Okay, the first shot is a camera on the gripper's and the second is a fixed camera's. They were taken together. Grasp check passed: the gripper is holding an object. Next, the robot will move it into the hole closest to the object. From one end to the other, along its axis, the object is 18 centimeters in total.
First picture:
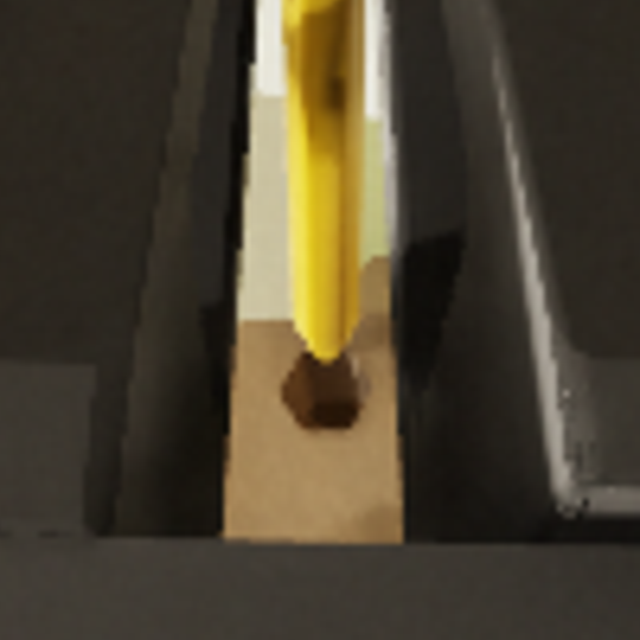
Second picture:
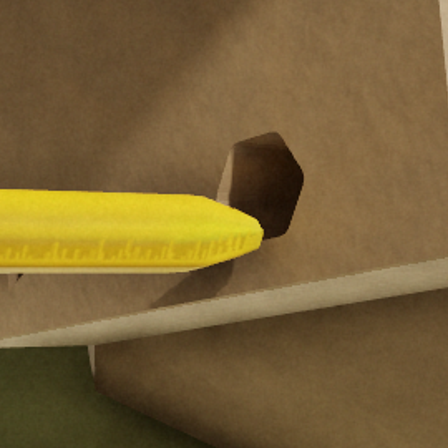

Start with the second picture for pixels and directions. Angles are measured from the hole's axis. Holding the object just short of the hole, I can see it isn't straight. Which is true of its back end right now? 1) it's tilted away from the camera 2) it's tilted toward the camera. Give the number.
1
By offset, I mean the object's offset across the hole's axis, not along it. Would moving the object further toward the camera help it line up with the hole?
No
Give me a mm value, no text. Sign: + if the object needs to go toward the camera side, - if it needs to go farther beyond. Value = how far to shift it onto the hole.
-0.7
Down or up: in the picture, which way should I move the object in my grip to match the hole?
up
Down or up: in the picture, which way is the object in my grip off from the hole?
down
